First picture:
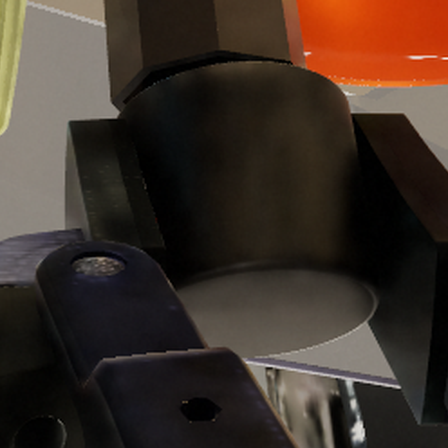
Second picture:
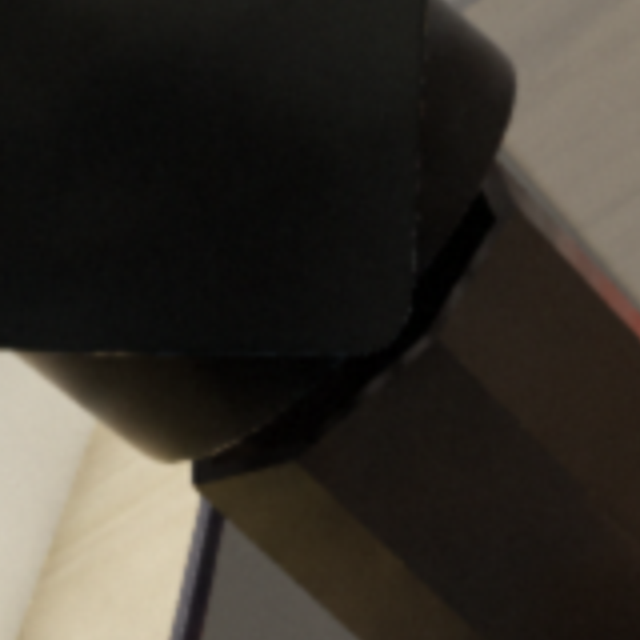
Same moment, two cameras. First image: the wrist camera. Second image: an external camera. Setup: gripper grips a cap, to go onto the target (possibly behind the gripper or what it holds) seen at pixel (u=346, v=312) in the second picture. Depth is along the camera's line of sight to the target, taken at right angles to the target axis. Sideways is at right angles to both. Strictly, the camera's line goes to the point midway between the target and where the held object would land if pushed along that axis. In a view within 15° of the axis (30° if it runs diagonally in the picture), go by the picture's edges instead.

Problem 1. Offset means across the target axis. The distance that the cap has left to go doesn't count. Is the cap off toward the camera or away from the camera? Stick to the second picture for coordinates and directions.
away from the camera
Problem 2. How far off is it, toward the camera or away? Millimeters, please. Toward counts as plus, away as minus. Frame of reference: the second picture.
-3 mm
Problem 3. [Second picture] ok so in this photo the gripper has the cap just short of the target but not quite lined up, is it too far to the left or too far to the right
too far to the right
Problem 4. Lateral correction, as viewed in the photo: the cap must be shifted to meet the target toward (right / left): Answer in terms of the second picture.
Left
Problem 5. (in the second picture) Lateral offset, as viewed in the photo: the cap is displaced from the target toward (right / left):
Right
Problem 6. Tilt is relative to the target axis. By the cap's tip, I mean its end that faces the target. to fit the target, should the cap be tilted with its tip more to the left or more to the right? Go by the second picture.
left
